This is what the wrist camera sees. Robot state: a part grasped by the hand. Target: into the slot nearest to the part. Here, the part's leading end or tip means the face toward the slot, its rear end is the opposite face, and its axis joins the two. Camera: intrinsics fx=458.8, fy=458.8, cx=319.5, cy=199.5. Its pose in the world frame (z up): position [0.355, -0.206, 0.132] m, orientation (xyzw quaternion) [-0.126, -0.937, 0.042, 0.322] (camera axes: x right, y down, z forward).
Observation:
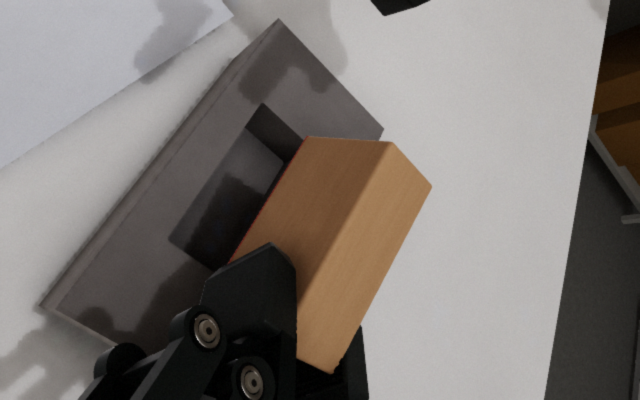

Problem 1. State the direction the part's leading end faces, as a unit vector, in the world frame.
[-0.06, -0.30, -0.95]
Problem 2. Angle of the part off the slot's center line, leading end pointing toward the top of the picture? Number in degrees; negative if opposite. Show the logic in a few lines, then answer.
Leading end at [282, 228]
20 mm back along its center line: [333, 247]
If it were straight, that would be at [332, 218]
The difference has a component of 28.0 px toward the bottom of the picture
At about 4.72 px/mm, that's 28.0 / 4.72 = 5.9 mm
Its rear end leans asin(5.9 / 20) = 17° that way, so its leading end points toward the top of the picture
Final answer: 17
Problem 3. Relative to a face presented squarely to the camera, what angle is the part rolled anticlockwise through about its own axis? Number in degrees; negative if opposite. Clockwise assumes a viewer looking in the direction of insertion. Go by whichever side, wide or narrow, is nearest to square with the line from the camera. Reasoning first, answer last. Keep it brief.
Across its leading end, its midline runs from [234, 310] to [327, 154]
Square to the camera, that would run from [250, 316] to [313, 144]
So it's rolled about 13° clockwise
Final answer: -13
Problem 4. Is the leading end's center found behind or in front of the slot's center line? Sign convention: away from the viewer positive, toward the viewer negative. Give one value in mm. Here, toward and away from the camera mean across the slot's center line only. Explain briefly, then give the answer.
Leading end at [282, 228], slot at [249, 189]
Gap along the axis ≈ 18.0 mm
Pushed straight in, it lands at [248, 236]
Its miss has a component of 14.5 px toward the viewer
Scale that way ≈ 3.17 px/mm
Offset = 14.5 / 3.17 = 4.6 mm
Final answer: -4.6
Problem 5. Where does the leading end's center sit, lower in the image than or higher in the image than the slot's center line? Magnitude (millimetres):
12.5 mm lower
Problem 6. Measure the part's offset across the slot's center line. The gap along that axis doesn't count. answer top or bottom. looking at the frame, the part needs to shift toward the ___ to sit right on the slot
top
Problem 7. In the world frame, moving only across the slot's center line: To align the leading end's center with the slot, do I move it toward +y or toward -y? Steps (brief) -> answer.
Move toward the bottom of the picture ≈ -12.5 mm, along [-0.03, 1.00, 0.00]
Move away from the viewer ≈ 4.6 mm, along [-1.00, -0.03, 0.00]
y: -12.5 × 1.0 + 4.6 × -0.03 = -12.6 mm
Final answer: -y
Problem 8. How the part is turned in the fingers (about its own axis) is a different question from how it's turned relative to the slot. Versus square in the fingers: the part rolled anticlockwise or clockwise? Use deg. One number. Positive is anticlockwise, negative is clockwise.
7
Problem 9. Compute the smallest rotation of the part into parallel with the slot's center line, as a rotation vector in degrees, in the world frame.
[17, -3, 0]
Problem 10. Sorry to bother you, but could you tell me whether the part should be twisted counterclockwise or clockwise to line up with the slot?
Clockwise
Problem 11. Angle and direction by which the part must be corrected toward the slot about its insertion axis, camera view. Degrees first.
6° clockwise
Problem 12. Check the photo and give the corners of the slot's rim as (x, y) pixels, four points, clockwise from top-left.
[262, 101], [314, 149], [235, 287], [166, 239]
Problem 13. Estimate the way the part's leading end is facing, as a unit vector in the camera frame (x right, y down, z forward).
[-0.60, -0.15, 0.79]
